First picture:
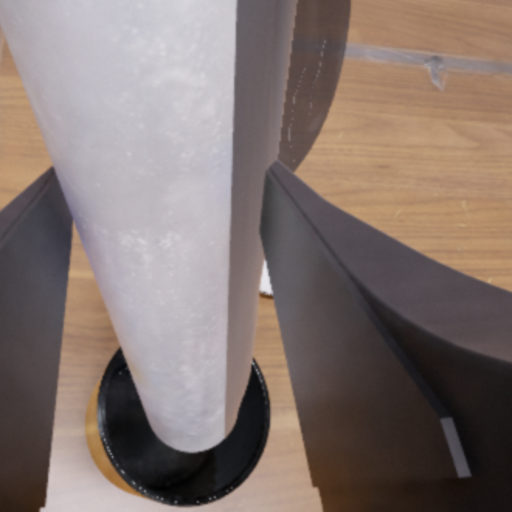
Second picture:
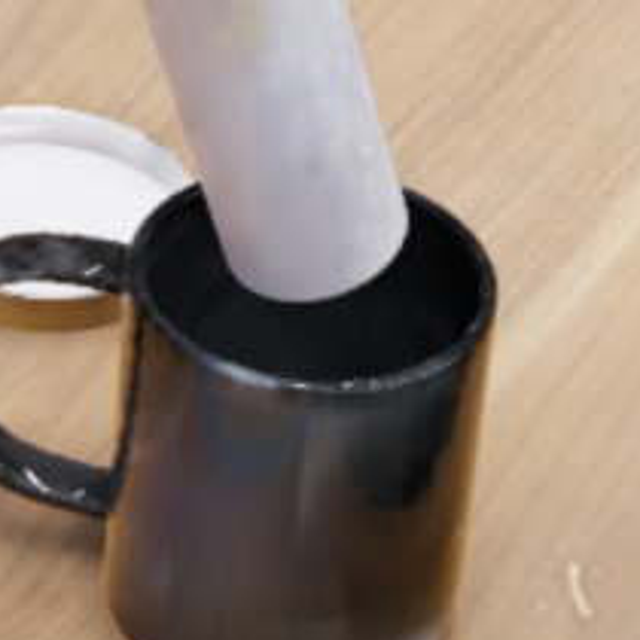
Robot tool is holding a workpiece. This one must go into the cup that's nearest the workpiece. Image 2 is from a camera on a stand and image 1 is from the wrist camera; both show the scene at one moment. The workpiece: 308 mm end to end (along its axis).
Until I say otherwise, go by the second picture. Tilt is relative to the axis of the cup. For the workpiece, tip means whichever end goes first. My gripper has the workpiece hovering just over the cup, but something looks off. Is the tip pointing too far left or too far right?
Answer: Too far right.

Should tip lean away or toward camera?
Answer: toward

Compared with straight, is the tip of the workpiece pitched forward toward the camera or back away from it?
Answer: The tip is pitched back away from the camera.
